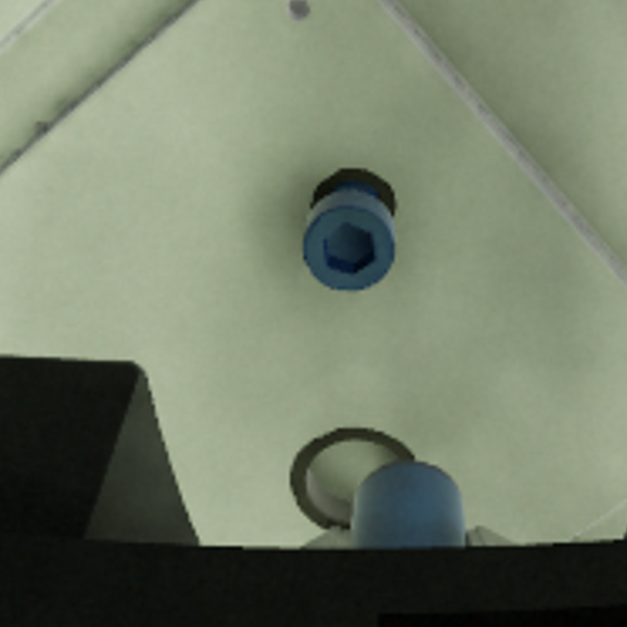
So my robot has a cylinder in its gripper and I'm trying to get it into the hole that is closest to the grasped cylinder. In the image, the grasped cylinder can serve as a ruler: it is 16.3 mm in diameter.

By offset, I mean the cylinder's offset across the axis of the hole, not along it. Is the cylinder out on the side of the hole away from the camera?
No
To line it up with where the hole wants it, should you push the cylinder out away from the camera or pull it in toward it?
Push out
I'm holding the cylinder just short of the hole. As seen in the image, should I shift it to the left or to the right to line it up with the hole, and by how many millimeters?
To the left, 8.1 mm
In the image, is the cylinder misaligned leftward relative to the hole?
No
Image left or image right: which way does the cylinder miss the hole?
Image right
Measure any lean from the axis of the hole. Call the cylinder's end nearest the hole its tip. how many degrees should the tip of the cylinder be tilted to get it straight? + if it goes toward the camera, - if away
+5.5°
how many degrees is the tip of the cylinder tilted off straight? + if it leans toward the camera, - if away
-5.5°
